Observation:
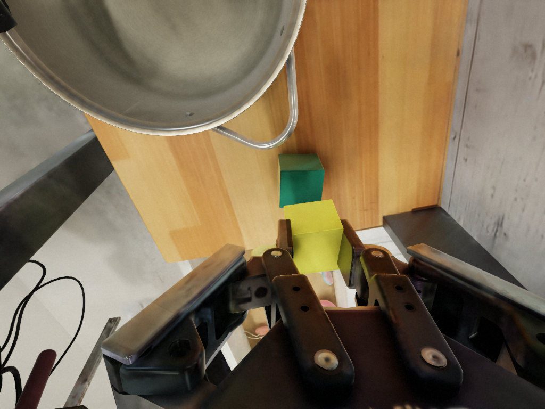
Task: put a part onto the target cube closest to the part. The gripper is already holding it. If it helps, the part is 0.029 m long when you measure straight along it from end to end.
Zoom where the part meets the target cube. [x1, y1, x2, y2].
[230, 130, 380, 280]
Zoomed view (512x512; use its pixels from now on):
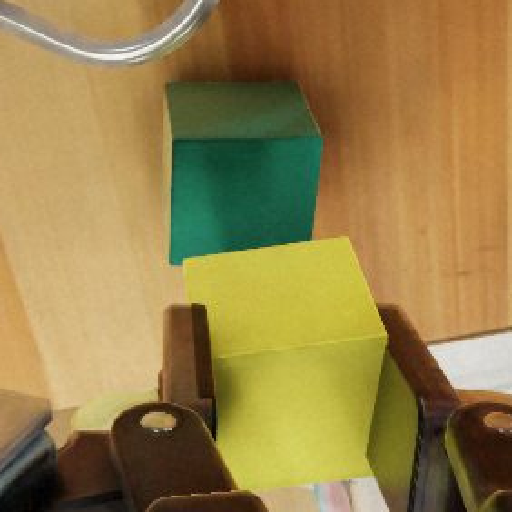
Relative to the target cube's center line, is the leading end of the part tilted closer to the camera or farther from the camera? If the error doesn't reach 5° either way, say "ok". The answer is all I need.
ok
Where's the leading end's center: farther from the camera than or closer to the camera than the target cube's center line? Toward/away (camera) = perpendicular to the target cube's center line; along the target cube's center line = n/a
farther
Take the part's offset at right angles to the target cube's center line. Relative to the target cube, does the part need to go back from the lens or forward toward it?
Forward toward the lens, 7.6 mm.
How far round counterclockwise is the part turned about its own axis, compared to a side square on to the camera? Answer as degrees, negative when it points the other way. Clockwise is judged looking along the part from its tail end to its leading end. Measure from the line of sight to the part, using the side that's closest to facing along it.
-7
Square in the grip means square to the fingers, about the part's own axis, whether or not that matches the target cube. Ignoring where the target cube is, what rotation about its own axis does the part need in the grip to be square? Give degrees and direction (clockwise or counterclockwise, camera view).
9° clockwise
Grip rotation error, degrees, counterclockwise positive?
+9°
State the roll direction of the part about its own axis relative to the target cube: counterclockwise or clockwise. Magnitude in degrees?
counterclockwise, 9°
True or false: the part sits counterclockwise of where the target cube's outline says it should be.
True.
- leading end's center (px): (271, 312)
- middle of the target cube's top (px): (244, 205)
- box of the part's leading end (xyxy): [182, 234, 353, 384]
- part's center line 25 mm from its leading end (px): (292, 403)
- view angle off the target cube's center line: 30°
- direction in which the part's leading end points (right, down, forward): [-0.03, -0.53, 0.85]
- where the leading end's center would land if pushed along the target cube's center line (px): (251, 236)
